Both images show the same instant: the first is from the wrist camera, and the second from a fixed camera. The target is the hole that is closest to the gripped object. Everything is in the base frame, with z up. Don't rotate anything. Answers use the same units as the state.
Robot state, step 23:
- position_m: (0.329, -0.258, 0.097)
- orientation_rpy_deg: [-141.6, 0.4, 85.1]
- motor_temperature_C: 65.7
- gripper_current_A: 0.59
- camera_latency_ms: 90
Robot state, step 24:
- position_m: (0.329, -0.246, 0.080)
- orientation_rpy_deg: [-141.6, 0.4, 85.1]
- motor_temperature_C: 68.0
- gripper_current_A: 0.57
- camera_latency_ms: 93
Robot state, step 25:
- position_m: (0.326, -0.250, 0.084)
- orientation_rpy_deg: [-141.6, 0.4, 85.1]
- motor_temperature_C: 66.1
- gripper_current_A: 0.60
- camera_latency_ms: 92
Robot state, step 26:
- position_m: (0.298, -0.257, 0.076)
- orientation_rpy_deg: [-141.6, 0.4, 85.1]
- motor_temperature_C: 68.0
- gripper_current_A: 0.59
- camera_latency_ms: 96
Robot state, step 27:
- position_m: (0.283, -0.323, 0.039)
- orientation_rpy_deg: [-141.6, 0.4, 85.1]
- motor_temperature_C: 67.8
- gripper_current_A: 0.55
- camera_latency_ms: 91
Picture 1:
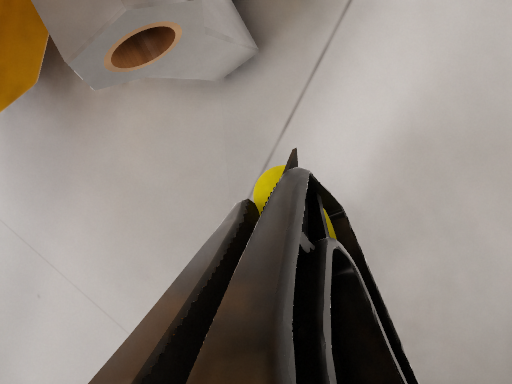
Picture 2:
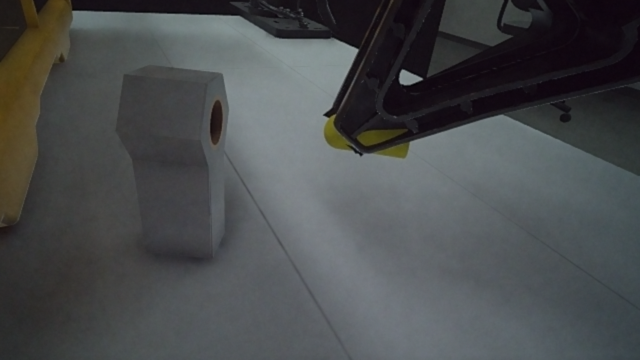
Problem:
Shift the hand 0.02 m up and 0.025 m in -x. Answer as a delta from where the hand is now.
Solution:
(-0.025, 0.000, 0.020)
